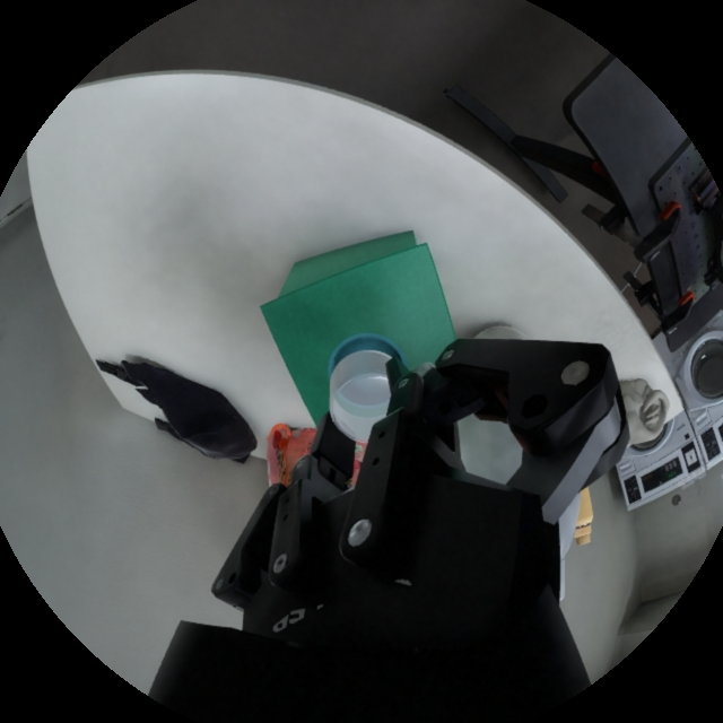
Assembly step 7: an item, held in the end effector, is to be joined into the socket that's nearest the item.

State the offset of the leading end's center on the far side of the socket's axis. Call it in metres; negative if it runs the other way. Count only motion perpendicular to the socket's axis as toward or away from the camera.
0.0020

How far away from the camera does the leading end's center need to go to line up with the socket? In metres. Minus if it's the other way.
-0.0020

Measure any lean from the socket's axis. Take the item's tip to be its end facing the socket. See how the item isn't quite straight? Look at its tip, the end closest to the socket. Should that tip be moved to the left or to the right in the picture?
Right

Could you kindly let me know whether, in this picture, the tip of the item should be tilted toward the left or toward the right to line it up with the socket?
The tip should be tilted toward the right.

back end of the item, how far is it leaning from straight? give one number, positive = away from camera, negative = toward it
+2.6°

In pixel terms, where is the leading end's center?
(368, 386)

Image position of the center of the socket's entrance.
(367, 373)

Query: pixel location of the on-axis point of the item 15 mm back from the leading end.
(370, 399)

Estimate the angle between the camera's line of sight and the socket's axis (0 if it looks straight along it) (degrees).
21.9

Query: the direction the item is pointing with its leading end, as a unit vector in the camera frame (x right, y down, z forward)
[-0.04, -0.38, 0.93]

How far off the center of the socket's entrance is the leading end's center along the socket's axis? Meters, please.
0.0166 m

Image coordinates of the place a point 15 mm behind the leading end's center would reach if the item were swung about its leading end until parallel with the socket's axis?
(368, 398)

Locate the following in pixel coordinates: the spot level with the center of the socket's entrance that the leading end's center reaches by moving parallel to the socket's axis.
(368, 375)

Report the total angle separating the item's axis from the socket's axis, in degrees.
4.6
